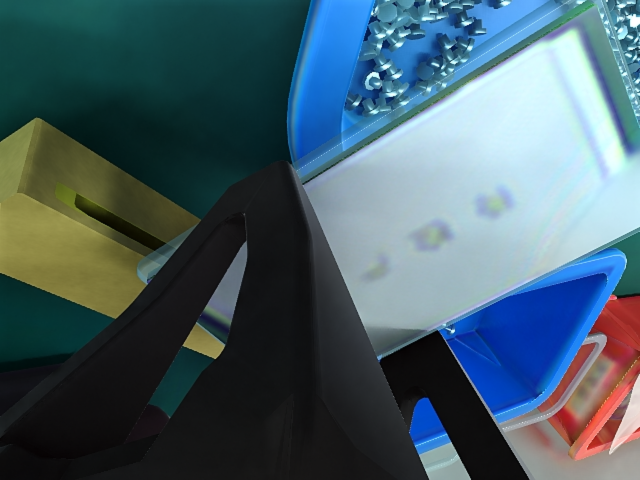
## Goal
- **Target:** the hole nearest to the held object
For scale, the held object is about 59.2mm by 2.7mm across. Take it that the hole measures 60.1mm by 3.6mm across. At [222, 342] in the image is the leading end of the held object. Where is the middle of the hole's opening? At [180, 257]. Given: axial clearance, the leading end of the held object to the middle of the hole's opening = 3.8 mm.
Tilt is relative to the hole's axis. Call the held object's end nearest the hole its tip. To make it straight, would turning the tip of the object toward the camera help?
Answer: No
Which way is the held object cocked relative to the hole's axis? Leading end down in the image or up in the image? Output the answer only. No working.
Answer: Down
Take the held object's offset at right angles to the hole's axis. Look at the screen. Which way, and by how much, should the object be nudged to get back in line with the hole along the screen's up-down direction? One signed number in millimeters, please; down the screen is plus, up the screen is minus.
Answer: -22.5 mm
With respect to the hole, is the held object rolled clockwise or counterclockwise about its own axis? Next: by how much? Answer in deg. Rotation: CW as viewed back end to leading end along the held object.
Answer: Clockwise, 14°
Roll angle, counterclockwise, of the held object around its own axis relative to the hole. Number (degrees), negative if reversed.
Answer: -14
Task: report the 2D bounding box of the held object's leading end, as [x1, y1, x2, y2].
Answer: [131, 266, 293, 403]
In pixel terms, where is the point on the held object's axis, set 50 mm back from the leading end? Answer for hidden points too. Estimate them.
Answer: [405, 241]
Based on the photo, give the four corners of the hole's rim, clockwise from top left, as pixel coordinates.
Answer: [76, 193], [258, 294], [258, 306], [73, 207]
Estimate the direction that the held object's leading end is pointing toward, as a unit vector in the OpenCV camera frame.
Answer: [-0.83, 0.48, 0.29]
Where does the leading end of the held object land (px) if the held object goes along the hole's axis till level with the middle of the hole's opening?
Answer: [210, 346]
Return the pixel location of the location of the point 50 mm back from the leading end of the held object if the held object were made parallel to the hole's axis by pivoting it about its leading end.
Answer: [412, 278]
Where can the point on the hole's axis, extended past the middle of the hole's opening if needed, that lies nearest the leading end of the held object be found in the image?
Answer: [191, 252]
